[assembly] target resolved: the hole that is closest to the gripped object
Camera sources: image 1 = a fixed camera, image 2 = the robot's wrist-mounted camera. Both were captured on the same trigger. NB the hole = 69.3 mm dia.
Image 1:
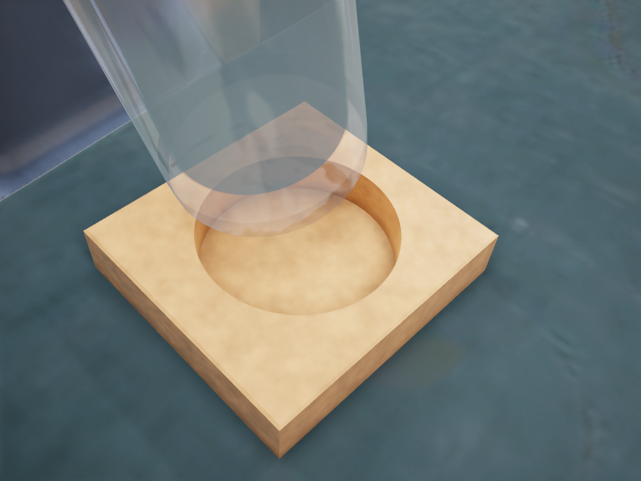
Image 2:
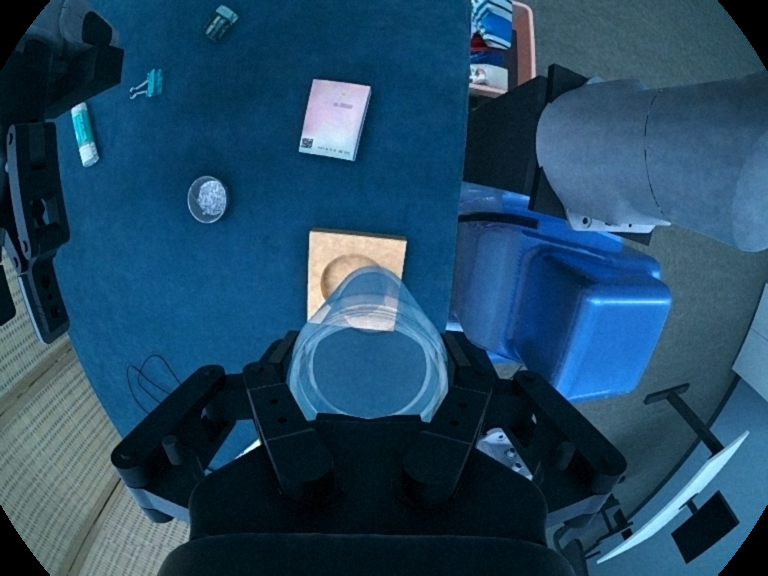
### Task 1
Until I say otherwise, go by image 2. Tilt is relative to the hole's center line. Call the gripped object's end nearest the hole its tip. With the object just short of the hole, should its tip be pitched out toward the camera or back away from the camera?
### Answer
Out toward the camera

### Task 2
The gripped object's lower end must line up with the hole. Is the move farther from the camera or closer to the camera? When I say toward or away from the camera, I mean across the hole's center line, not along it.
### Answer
closer
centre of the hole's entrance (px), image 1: (298,228)
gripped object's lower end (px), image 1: (266,150)
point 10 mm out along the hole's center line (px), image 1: (299,207)
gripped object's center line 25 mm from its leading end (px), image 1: (251,99)
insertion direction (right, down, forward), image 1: [-0.05, 0.64, 0.77]
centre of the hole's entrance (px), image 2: (353,286)
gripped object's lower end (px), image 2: (372,299)
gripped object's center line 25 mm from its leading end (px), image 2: (372,304)
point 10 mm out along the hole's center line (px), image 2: (352,290)
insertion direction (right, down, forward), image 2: [-0.01, -0.38, 0.92]
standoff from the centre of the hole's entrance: 19 mm
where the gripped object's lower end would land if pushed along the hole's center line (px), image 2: (372,292)
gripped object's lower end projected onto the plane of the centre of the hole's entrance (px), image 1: (267,190)

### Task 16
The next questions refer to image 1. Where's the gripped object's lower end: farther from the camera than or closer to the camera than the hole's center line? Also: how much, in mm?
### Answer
17 mm farther

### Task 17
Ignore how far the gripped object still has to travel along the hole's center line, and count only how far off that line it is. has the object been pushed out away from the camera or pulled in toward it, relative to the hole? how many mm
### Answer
pushed out away from the camera, 17 mm
